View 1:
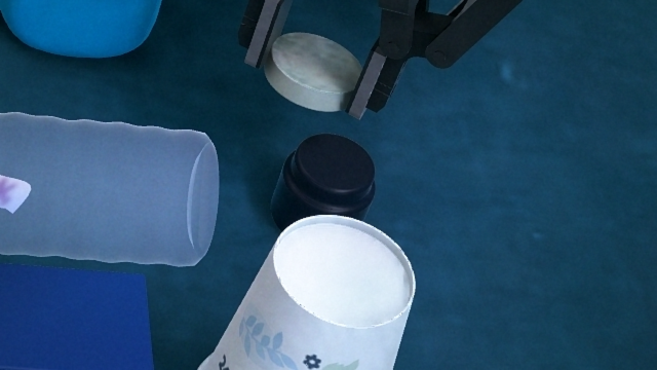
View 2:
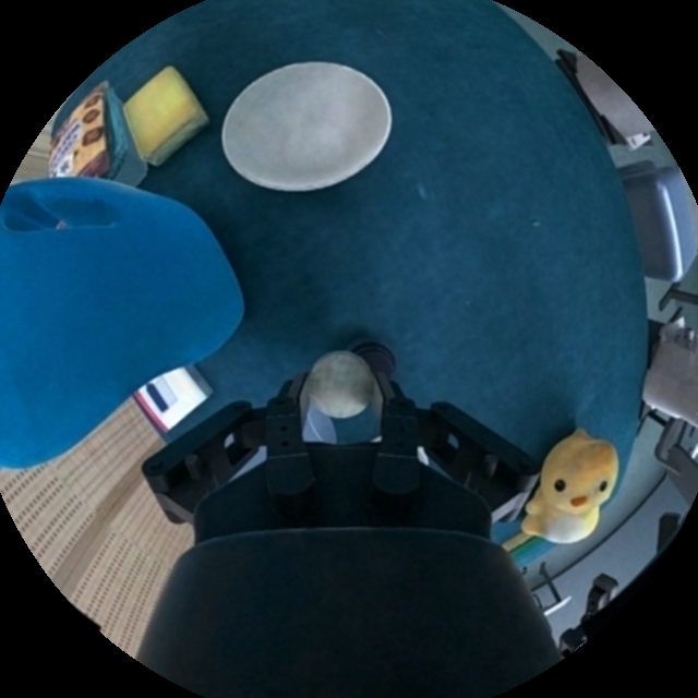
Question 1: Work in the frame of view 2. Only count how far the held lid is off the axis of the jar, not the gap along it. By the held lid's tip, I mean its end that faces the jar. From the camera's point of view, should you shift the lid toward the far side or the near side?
The far side
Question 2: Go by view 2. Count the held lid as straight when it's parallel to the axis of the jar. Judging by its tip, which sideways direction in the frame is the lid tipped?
Left
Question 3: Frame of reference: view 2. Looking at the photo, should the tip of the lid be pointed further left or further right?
It should be pointed further right.
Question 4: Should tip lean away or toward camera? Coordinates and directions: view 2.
toward
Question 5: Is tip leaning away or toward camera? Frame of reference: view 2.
away
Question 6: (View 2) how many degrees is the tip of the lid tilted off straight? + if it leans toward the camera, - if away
-8°
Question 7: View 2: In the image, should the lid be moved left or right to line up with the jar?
Right
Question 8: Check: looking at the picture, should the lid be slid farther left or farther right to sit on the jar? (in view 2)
Farther right
